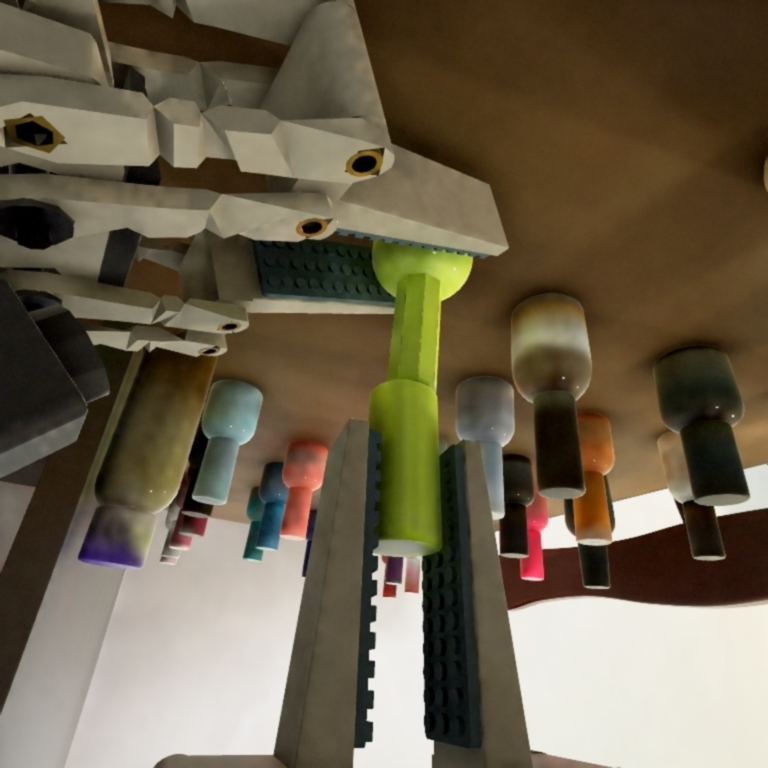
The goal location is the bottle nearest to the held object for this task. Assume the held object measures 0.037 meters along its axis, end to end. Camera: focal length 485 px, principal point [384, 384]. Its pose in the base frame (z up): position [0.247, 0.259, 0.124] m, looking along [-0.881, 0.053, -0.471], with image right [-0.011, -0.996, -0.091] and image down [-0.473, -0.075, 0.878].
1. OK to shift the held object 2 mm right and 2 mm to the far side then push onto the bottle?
No. Swing the held object's back end 3° left and 3° to the far side, pivoting on its leading end. Then make that move, and slide it straight on.
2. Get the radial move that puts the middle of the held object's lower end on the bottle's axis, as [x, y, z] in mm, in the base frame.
[-1.6, -1.9, 0.0]
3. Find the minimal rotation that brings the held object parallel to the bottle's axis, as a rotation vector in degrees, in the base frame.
[-3, -3, 0]
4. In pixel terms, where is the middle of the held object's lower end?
[403, 396]
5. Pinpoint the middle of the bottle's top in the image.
[411, 388]
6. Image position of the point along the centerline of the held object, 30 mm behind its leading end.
[401, 516]
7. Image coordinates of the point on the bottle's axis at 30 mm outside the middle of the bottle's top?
[402, 507]
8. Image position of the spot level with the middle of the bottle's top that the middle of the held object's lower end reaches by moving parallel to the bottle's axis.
[404, 385]
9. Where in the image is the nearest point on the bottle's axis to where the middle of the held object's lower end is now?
[410, 399]
